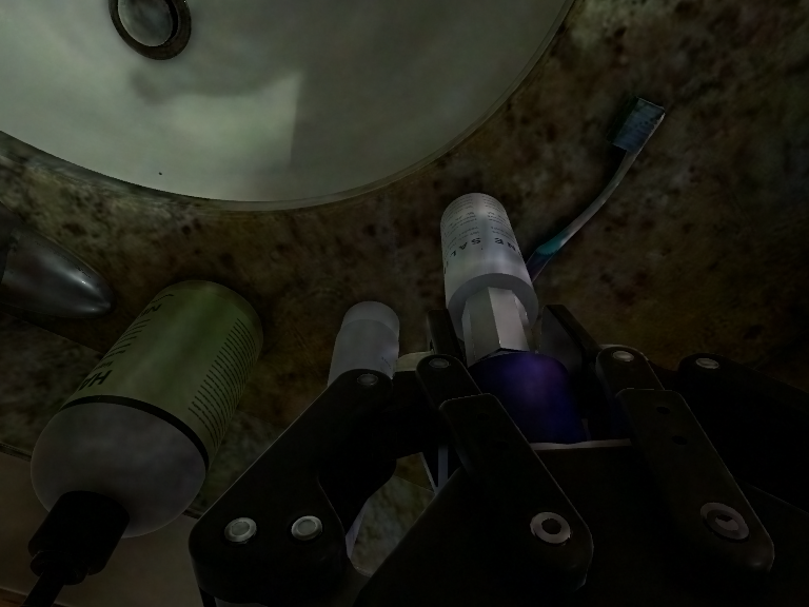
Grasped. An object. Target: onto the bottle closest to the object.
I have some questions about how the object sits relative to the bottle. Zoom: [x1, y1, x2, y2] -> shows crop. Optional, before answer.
[420, 300, 590, 470]
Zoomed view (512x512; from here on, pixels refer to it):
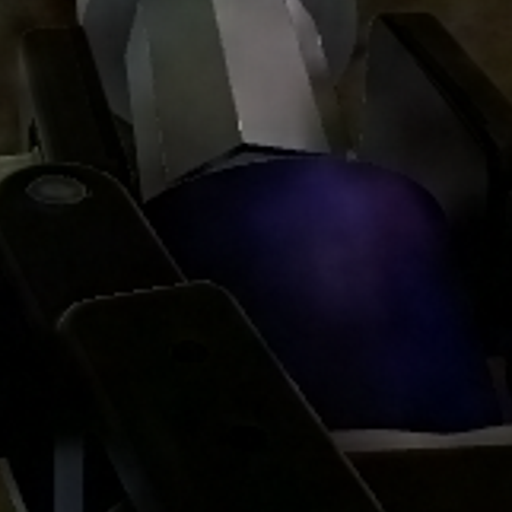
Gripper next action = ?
Swing the object's back end 15° to the near side, pivoting on its leading end. Shift the object 2.2 mm to the far side. Then push it straight on.
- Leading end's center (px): [269, 256]
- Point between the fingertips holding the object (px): [221, 91]
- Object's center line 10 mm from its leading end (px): [287, 343]
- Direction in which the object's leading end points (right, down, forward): [-0.03, -0.74, 0.67]
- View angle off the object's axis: 59°
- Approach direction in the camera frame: [0.03, -0.55, 0.84]
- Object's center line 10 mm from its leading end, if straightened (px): [285, 327]
